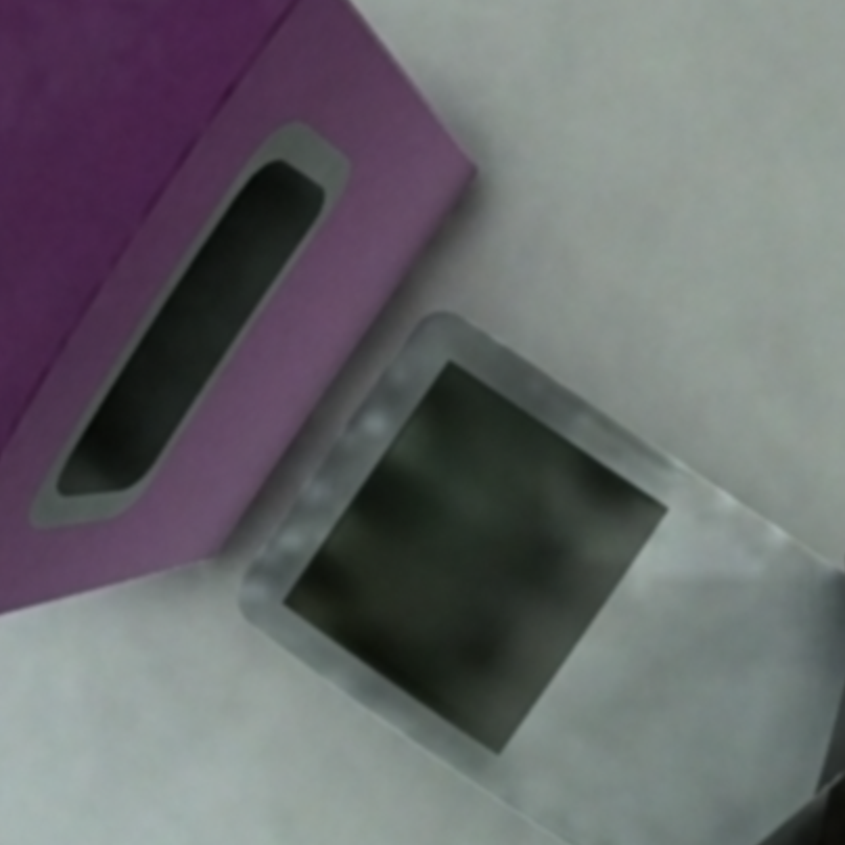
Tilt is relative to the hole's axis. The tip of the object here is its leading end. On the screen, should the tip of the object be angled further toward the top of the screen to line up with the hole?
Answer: Yes
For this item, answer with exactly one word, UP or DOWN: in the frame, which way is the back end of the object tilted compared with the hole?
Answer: UP
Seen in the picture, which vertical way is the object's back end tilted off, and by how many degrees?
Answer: Up, 2°
